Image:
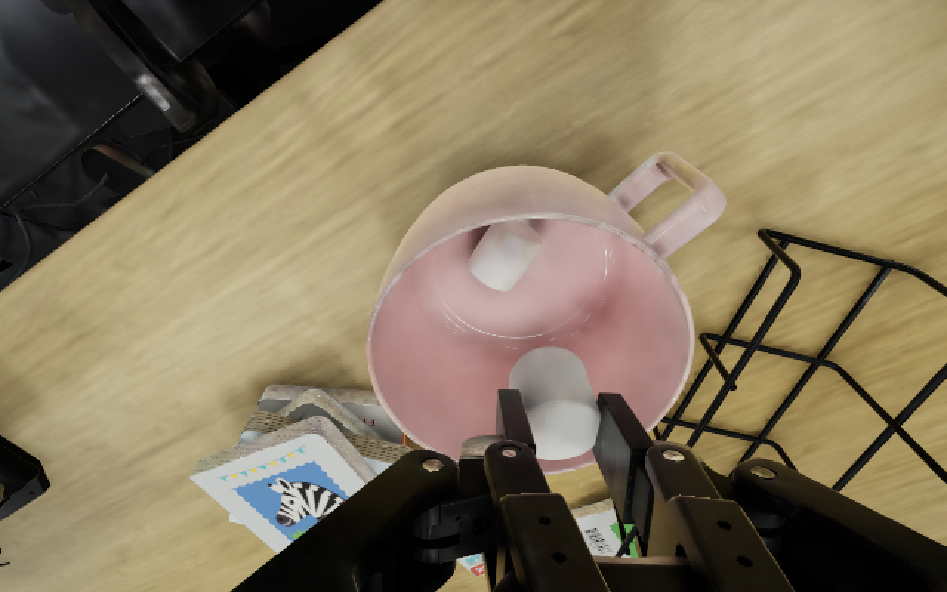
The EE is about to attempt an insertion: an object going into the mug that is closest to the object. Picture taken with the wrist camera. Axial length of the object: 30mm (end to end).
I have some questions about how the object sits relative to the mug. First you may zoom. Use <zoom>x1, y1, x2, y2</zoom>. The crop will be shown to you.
<zoom>320, 22, 890, 592</zoom>
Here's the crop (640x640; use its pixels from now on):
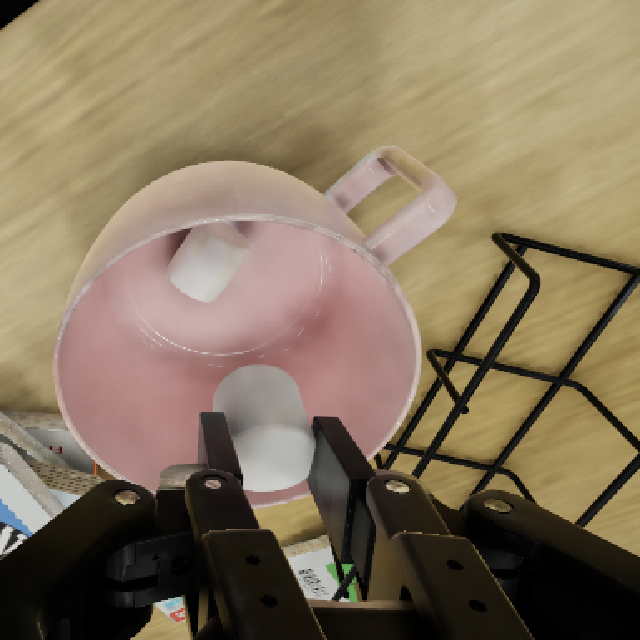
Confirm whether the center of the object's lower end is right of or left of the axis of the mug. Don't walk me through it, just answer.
Right
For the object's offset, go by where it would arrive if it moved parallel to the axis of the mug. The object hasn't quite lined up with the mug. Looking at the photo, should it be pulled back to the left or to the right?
It should be pulled back to the left.
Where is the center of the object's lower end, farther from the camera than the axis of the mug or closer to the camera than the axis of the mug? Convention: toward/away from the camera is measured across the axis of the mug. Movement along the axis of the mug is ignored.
Closer
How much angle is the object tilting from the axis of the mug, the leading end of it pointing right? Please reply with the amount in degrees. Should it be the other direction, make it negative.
-2
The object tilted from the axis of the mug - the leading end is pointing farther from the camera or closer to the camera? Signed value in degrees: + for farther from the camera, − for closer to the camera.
-1
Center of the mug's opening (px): [233, 379]
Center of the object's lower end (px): [254, 394]
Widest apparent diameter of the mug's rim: 353 px
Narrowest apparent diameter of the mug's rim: 282 px
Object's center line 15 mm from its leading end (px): [261, 426]
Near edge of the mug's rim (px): [208, 218]
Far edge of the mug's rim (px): [252, 498]
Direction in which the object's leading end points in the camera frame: [-0.02, -0.52, 0.86]
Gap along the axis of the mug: 14.8 mm
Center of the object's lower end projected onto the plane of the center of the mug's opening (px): [249, 366]
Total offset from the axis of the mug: 7.6 mm
